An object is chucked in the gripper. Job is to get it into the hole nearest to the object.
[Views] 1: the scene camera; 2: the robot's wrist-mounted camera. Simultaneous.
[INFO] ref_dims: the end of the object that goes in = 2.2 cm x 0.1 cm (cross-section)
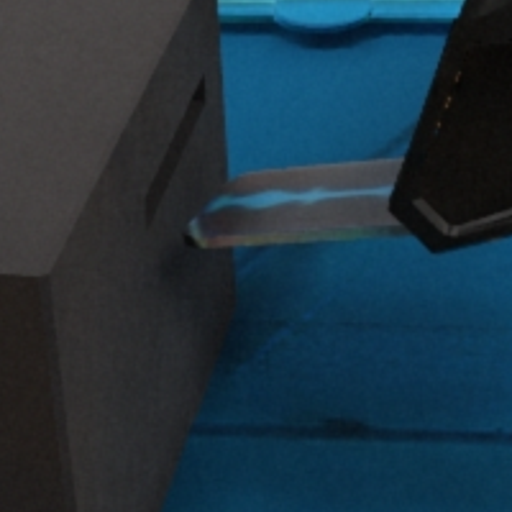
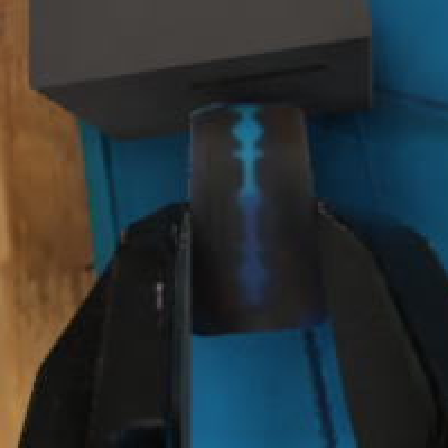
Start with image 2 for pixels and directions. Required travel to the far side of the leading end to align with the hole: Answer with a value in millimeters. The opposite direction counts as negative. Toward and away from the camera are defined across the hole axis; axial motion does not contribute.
-5.0
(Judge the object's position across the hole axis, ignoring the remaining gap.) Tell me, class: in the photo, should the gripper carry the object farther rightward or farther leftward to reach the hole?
It should carry it farther rightward.
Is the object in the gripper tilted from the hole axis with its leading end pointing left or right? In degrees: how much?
right, 3°
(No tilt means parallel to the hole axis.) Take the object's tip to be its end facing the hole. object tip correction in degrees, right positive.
-3
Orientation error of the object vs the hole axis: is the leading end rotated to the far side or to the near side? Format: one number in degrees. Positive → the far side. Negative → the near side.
9
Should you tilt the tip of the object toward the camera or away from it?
toward
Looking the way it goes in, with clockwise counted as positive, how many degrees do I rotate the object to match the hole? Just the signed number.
-14
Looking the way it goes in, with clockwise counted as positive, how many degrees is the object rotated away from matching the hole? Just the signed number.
+14
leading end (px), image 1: (205, 208)
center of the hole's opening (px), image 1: (176, 147)
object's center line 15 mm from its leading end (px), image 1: (365, 197)
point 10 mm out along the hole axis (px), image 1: (283, 153)
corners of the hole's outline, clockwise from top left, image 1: (203, 72), (206, 101), (146, 231), (144, 200)
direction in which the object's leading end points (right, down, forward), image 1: [-0.94, 0.09, 0.33]
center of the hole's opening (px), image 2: (256, 77)
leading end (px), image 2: (247, 103)
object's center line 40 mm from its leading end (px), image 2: (254, 329)
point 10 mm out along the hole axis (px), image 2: (262, 131)
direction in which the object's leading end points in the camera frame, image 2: [0.00, -0.91, 0.42]
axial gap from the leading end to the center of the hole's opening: 3.1 mm
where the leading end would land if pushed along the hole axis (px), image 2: (245, 87)
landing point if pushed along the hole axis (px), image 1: (173, 206)
